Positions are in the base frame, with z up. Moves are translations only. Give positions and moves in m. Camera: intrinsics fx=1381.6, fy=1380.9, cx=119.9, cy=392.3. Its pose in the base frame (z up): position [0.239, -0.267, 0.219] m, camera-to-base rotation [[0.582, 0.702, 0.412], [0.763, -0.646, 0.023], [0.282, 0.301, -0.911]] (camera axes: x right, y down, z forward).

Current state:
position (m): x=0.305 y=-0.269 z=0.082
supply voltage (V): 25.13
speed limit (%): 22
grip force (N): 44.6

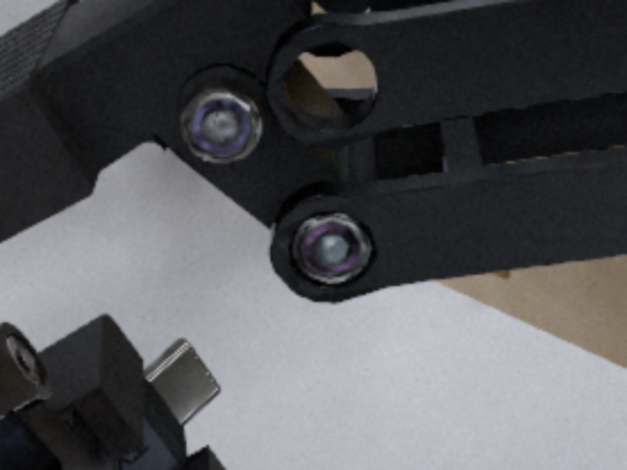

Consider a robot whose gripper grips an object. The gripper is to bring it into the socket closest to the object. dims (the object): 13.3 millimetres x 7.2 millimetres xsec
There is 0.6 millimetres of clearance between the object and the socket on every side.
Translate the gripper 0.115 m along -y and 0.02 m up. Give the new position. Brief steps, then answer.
Now at x=0.305 y=-0.269 z=0.082
Move by x=0.000 y=-0.115 z=0.020
x: 0.305 + 0.000 = 0.305
y: -0.269 - 0.115 = -0.384
z: 0.082 + 0.020 = 0.102
Final answer: x=0.305 y=-0.384 z=0.102

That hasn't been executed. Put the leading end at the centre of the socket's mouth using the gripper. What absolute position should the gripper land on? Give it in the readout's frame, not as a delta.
x=0.314 y=-0.235 z=0.082
